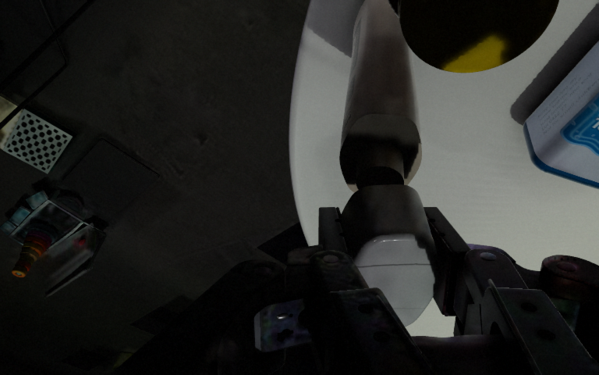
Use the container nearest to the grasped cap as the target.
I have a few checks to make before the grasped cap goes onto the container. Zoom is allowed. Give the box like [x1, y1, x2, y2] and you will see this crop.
[260, 130, 470, 340]
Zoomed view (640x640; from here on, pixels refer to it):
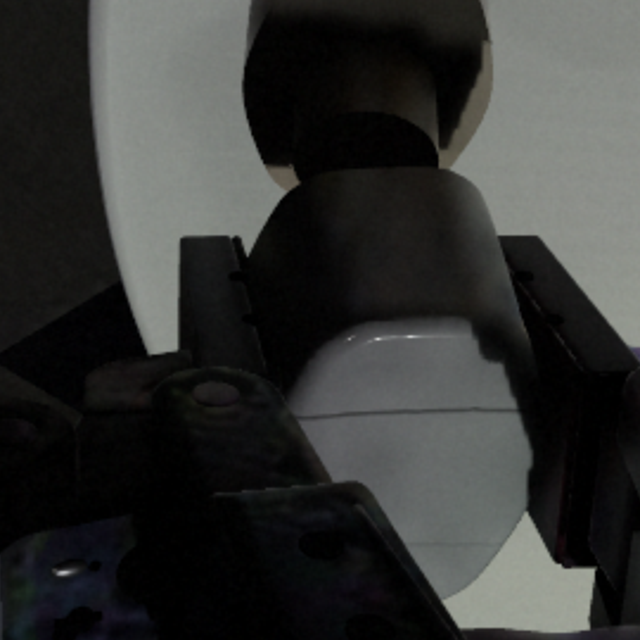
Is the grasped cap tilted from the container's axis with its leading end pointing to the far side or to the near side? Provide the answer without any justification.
Far side
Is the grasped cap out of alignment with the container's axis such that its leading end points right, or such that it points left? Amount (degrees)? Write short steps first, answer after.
Leading end at x=365, y=322
20 mm back along its center line: x=398, y=458
If it were straight, that would be at x=363, y=476
The difference has a component of 34.0 px right
At about 9.68 px/mm, that's 34.0 / 9.68 = 3.5 mm
Its rear end leans asin(3.5 / 20) = 10° that way, so its leading end points left
So: Left, 10°
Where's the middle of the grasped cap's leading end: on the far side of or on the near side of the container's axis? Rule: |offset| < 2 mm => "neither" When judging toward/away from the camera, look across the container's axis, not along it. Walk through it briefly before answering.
Leading end at x=365, y=322, container at x=366, y=162
Gap along the axis ≈ 22.5 mm
Pushed straight on, it lands at x=367, y=176
Its miss has a component of 14.2 px to the far side
Scale that way ≈ 5.36 px/mm
Offset = 14.2 / 5.36 = 2.6 mm
So: Far side
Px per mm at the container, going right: 8.2
